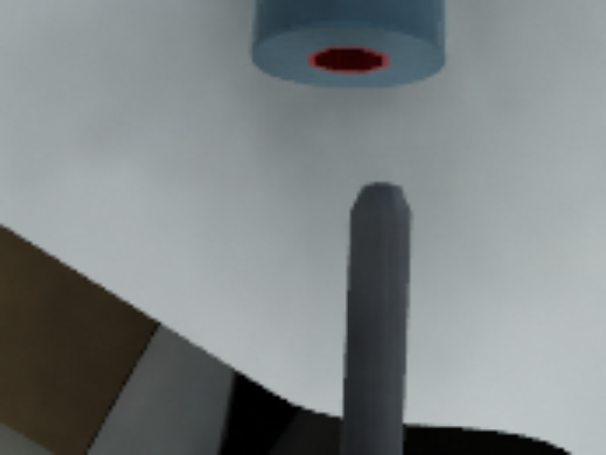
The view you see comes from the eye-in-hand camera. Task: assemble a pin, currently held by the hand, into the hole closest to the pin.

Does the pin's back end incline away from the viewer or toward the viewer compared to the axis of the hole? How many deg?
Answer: 3° toward
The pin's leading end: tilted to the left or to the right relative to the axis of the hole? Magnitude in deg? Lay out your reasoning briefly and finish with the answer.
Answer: Leading end at (382, 186)
30 mm back along its center line: (373, 411)
If it were straight, that would be at (376, 410)
The difference has a component of 2.7 px to the left
At about 7.59 px/mm, that's 2.7 / 7.59 = 0.4 mm
Its back end leans asin(0.4 / 30) = 1° that way, so its leading end points to the right
Answer: 1° right
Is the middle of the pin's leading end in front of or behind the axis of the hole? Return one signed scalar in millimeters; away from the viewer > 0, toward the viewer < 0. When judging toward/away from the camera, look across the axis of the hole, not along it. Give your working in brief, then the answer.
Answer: Leading end at (382, 186), hole at (348, 60)
Gap along the axis ≈ 15.6 mm
Pushed straight in, it lands at (384, 75)
Its miss has a component of 14.3 px away from the viewer
Scale that way ≈ 2.36 px/mm
Offset = 14.3 / 2.36 = 6.1 mm
Answer: 6.1
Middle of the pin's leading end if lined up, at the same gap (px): (344, 176)
